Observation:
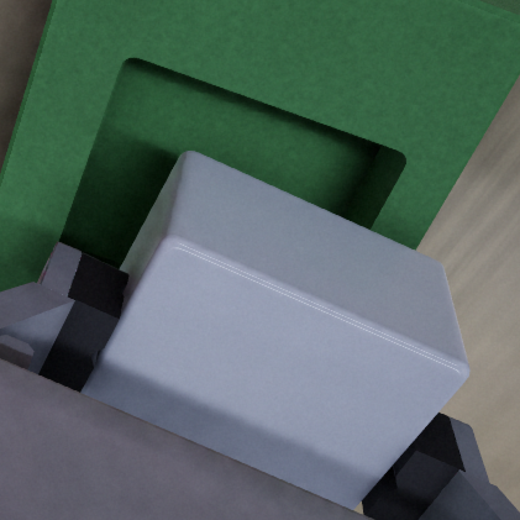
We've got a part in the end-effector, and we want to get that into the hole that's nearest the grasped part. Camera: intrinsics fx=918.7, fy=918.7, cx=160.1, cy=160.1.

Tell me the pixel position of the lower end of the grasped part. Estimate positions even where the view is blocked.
x=252, y=308

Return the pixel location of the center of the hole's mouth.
x=215, y=225

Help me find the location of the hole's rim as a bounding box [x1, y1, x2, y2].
[42, 53, 411, 370]

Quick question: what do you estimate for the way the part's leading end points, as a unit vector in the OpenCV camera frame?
[0.12, -0.49, 0.86]

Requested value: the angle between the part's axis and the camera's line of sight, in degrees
39

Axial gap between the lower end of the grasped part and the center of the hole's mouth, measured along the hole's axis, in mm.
6.2 mm

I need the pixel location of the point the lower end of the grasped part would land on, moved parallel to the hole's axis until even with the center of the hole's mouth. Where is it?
x=252, y=290

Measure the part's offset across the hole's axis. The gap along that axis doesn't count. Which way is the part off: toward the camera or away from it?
Away from the camera, 15.5 mm.

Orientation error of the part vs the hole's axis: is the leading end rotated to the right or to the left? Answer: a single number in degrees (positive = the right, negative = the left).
2

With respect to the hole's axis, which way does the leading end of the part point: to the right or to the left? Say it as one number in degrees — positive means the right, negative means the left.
2

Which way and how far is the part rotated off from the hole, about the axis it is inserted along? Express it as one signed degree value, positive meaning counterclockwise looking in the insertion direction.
-5°

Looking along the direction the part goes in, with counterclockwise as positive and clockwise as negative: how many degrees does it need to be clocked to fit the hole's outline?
5°

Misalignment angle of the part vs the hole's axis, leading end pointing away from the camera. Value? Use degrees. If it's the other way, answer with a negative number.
-1

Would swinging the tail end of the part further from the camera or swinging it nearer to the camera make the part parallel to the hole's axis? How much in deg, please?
1 degree nearer

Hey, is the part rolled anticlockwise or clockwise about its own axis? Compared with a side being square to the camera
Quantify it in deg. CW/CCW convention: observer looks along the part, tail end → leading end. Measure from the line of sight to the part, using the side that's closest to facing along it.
24 degrees clockwise
